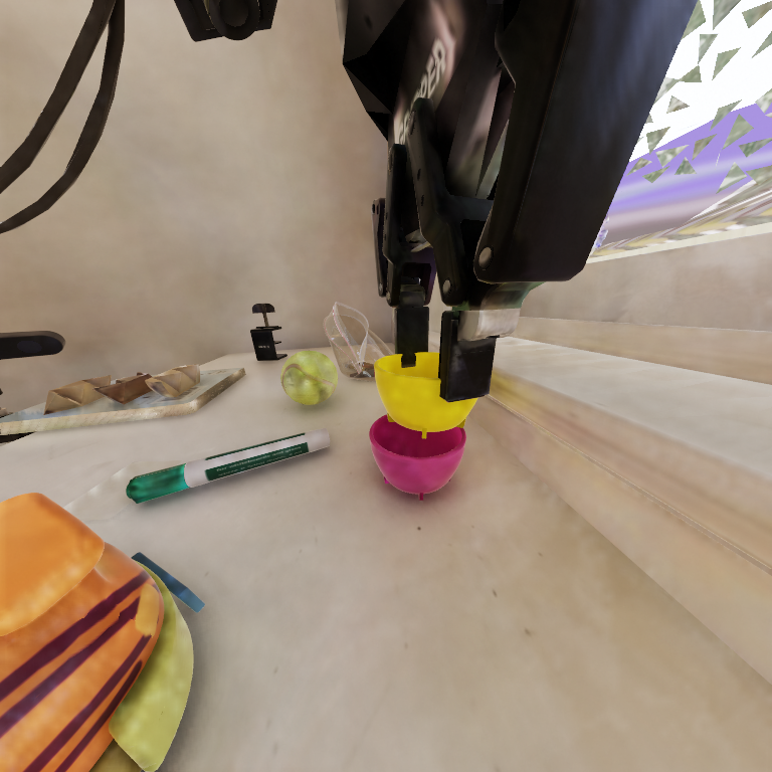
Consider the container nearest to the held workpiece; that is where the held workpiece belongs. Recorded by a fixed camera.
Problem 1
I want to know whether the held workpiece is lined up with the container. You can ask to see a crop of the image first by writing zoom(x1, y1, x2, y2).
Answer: zoom(310, 270, 530, 490)
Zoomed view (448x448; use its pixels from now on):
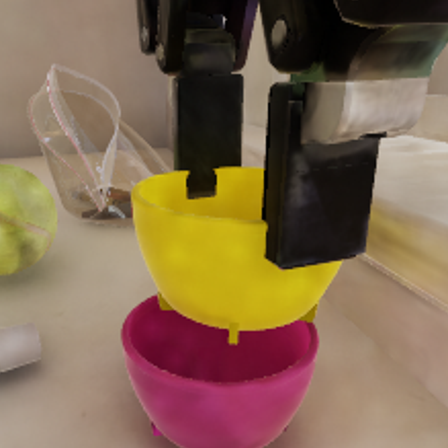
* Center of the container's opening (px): [217, 325]
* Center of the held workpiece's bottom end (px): [235, 303]
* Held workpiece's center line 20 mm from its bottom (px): [238, 238]
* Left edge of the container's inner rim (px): [129, 321]
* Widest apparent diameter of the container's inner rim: 182 px
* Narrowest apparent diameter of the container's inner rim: 95 px
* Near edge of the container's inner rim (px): [214, 381]
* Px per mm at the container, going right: 3.3
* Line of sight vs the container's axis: 59 deg
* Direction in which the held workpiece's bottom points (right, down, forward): [0.01, 0.94, 0.34]
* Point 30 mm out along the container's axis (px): [217, 232]
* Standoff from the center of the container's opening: 8.9 mm
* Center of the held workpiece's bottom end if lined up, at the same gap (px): [217, 299]
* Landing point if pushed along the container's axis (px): [234, 329]
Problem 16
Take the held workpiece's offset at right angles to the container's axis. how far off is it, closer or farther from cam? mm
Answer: closer, 2.2 mm
